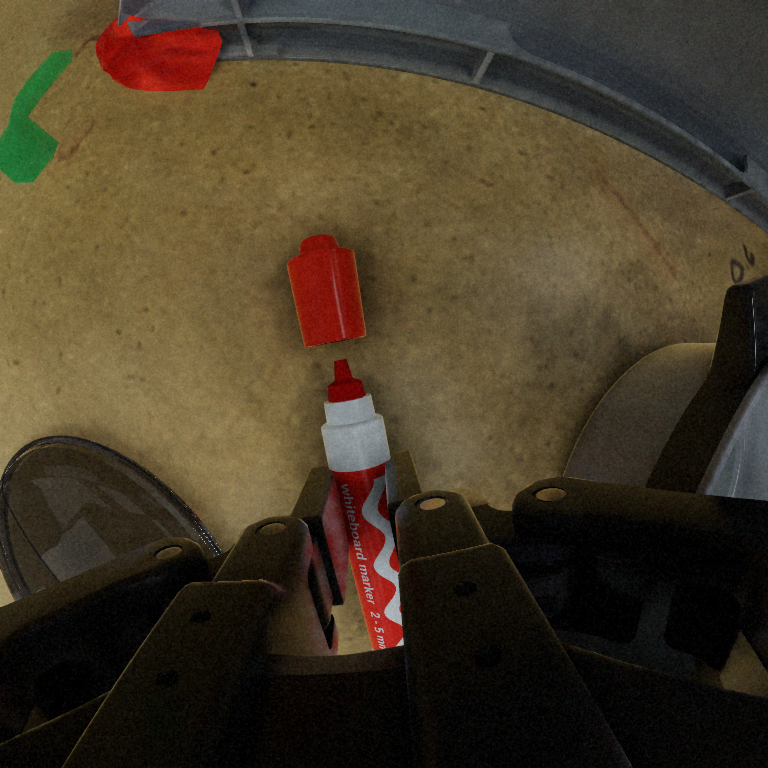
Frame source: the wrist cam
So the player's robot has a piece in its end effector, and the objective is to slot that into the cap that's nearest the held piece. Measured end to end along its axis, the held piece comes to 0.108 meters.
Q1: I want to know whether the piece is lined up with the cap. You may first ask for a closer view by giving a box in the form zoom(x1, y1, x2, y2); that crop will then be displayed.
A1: zoom(230, 290, 410, 470)
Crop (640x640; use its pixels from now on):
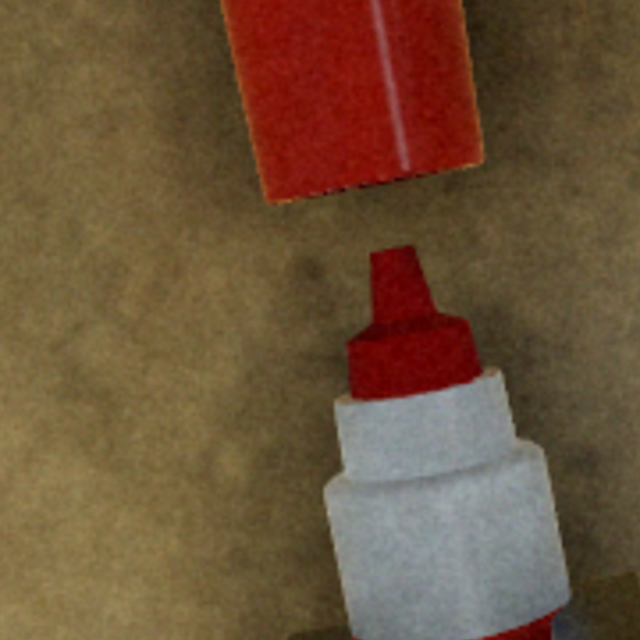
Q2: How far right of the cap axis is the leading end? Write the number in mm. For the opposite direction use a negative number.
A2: 0.3
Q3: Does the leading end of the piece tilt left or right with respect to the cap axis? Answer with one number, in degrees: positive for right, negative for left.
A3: 1
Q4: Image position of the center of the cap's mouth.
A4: (375, 183)
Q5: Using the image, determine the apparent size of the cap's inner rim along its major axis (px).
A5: 182 px
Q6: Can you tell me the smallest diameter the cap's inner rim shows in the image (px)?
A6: 4 px
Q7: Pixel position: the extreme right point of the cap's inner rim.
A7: (465, 166)
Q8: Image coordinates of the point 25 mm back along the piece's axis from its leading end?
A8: (455, 583)
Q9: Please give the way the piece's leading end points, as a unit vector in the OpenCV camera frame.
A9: [-0.17, -0.98, -0.09]
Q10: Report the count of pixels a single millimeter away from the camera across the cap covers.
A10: 0.3
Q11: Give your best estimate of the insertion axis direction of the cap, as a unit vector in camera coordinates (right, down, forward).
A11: [-0.18, -0.98, -0.11]
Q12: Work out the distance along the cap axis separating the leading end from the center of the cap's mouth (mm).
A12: 4.8 mm
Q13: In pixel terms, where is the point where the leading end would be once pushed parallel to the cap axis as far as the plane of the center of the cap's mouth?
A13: (379, 182)
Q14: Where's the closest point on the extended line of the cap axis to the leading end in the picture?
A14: (388, 248)
